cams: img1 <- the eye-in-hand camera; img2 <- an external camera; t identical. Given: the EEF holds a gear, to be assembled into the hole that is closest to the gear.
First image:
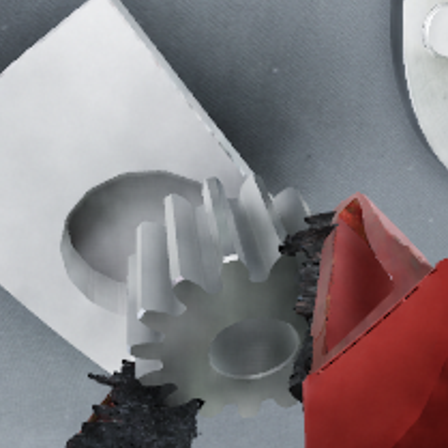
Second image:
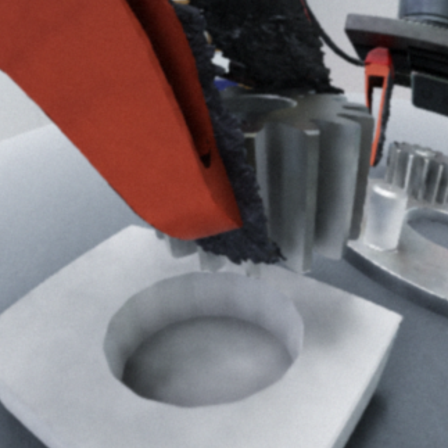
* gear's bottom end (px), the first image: (230, 262)
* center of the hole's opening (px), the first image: (149, 251)
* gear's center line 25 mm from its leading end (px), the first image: (253, 349)
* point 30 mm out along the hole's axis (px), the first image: (161, 333)
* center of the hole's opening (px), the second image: (201, 325)
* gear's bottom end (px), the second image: (257, 217)
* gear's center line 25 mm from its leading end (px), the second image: (250, 102)
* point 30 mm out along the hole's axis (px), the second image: (186, 194)
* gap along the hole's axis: 19 mm
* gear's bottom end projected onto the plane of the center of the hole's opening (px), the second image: (257, 289)
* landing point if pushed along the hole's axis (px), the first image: (214, 218)

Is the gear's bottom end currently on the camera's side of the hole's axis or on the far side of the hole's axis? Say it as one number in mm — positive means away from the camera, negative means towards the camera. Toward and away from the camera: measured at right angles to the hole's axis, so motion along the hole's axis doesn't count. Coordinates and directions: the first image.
-5

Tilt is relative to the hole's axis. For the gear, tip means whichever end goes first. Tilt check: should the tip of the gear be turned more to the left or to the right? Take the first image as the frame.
left

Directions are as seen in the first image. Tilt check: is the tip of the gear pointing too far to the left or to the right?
right

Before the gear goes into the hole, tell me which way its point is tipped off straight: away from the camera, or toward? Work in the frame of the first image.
Toward

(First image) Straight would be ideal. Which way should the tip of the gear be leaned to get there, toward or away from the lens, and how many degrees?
Away from the lens, 3°
